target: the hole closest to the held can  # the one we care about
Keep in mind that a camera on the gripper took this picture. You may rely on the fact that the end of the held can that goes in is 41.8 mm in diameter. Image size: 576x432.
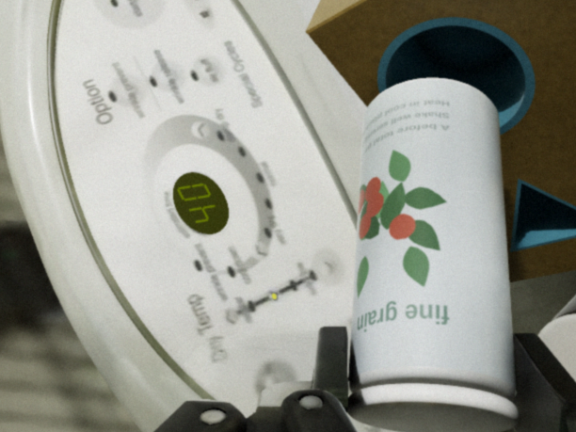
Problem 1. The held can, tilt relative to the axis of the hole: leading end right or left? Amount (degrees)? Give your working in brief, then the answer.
Leading end at (429, 119)
50 mm back along its center line: (427, 266)
If it were straight, that would be at (398, 244)
The difference has a component of 33.9 px right
At about 3.75 px/mm, that's 33.9 / 3.75 = 9.0 mm
Its tail end leans asin(9.0 / 50) = 10° that way, so its leading end points left
Answer: Left, 10°
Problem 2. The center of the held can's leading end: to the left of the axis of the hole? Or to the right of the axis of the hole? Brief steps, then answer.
Leading end at (429, 119), hole at (453, 86)
Gap along the axis ≈ 11.6 mm
Pushed straight in, it lands at (435, 95)
Its miss has a component of 15.3 px left
Scale that way ≈ 3.19 px/mm
Offset = 15.3 / 3.19 = 4.8 mm
Answer: Left
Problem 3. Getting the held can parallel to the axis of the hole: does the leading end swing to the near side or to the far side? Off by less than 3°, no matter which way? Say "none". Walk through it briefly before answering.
If it were straight, the held can would be seen about 42° from end-on
It's seen about 53° from end-on
Its tail end leans 53 - 42 = 11° to the far side, so its leading end points to the near side
Answer: Far side
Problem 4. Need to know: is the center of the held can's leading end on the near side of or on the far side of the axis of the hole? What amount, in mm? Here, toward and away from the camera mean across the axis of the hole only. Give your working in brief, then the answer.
Leading end at (429, 119), hole at (453, 86)
Gap along the axis ≈ 11.6 mm
Pushed straight in, it lands at (435, 95)
Its miss has a component of 11.9 px to the far side
Scale that way ≈ 2.53 px/mm
Offset = 11.9 / 2.53 = 4.7 mm
Answer: Far side, 4.7 mm
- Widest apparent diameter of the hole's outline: 140 px
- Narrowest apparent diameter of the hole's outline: 112 px
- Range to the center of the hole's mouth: 21.2 cm
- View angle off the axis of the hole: 39°
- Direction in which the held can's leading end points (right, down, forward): [0.09, -0.89, 0.45]
